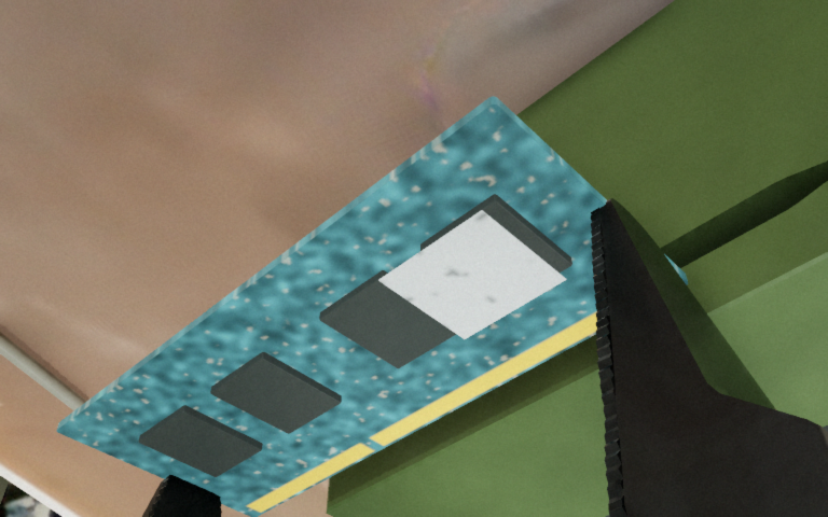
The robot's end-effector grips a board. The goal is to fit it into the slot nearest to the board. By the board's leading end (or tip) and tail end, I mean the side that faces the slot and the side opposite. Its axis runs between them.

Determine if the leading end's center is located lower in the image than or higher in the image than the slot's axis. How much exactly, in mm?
22.2 mm lower

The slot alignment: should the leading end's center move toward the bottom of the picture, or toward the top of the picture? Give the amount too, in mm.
22.2 mm up

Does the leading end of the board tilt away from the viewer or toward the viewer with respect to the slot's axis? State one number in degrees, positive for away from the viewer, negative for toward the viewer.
1

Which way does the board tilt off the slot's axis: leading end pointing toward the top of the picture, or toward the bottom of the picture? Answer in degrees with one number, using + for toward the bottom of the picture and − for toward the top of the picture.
-1
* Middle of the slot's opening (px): [589, 303]
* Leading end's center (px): [436, 416]
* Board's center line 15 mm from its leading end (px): [343, 360]
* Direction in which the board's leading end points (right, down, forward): [0.69, 0.50, 0.52]
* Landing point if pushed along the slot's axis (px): [502, 456]
